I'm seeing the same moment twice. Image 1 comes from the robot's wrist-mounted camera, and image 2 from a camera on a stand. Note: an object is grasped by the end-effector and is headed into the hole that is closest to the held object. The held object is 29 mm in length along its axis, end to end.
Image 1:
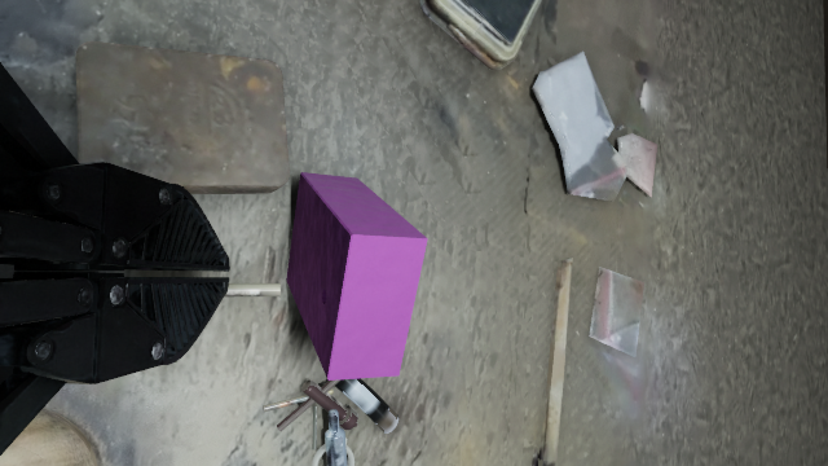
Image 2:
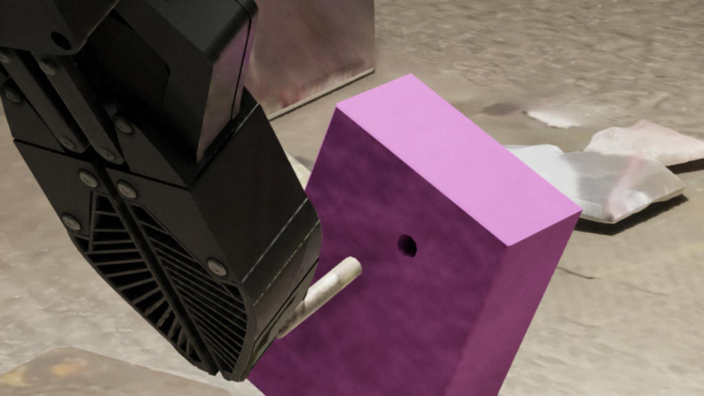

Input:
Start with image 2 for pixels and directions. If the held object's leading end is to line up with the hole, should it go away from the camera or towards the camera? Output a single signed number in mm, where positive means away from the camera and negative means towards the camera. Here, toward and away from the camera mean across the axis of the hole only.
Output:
-2
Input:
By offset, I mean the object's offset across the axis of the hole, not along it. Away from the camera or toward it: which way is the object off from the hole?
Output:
away
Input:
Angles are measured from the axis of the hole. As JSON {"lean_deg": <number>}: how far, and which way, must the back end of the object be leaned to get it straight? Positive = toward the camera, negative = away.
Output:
{"lean_deg": 5}
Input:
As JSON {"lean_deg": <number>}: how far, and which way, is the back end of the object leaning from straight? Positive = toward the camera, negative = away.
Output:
{"lean_deg": -5}
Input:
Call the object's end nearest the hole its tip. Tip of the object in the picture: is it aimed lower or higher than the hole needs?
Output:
higher
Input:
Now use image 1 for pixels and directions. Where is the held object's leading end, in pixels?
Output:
(280, 289)
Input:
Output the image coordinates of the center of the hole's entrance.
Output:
(324, 296)
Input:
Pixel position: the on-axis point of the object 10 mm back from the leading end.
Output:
(252, 290)
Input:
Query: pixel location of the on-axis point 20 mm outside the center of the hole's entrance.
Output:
(270, 296)
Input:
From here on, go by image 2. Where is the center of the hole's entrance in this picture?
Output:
(407, 246)
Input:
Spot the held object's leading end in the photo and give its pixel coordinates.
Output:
(353, 265)
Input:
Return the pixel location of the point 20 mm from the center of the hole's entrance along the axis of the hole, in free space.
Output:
(352, 272)
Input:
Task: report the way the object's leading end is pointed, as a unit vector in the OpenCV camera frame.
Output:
[0.61, -0.47, 0.63]
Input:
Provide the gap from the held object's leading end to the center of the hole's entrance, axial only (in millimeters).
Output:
17
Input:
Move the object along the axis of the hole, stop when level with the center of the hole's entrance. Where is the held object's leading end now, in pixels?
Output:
(399, 244)
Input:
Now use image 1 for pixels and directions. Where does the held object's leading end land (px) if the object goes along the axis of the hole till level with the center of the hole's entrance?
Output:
(324, 290)
